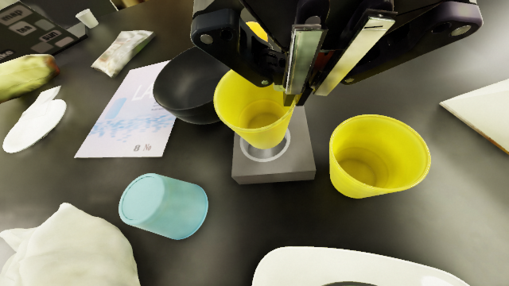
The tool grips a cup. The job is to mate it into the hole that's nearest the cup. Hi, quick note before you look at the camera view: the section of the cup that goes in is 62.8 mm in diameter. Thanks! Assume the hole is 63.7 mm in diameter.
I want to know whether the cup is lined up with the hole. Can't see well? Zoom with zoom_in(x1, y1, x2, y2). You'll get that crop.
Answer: zoom_in(180, 30, 330, 180)
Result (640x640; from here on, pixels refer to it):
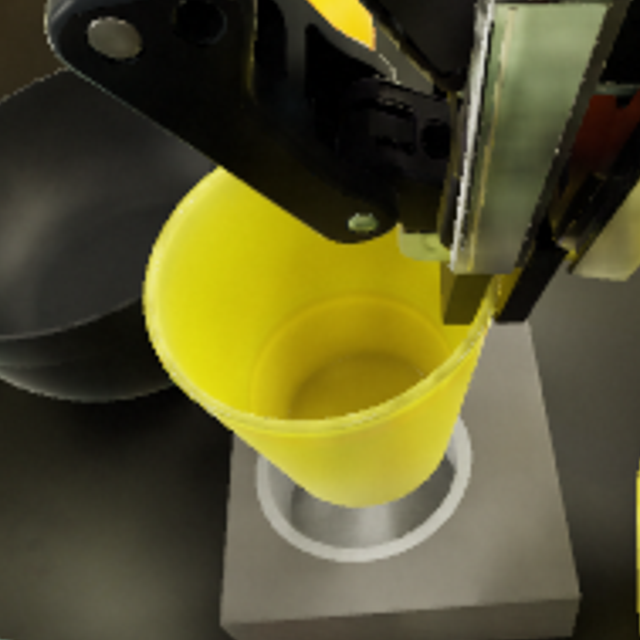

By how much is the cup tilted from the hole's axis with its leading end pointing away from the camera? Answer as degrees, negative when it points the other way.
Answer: +9

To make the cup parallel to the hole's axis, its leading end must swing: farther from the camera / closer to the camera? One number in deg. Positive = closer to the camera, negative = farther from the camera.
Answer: +9

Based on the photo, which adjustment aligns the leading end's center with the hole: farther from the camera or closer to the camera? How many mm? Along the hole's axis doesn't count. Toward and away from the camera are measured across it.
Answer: 2.9 mm closer

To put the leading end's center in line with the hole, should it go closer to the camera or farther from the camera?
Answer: Closer

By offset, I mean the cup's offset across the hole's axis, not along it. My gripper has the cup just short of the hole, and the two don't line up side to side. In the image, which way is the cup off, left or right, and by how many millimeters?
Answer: Right, 4.2 mm

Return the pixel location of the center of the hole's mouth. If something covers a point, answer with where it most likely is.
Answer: [360, 461]

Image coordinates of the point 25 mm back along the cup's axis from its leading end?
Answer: [352, 390]

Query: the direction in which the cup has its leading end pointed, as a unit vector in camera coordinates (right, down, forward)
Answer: [0.18, 0.35, 0.92]

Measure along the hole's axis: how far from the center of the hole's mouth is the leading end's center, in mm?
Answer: 14.1 mm

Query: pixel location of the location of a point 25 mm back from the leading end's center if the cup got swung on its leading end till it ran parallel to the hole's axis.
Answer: [348, 379]

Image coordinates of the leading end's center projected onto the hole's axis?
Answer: [352, 438]

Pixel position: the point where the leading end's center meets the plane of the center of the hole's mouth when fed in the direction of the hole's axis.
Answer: [370, 450]
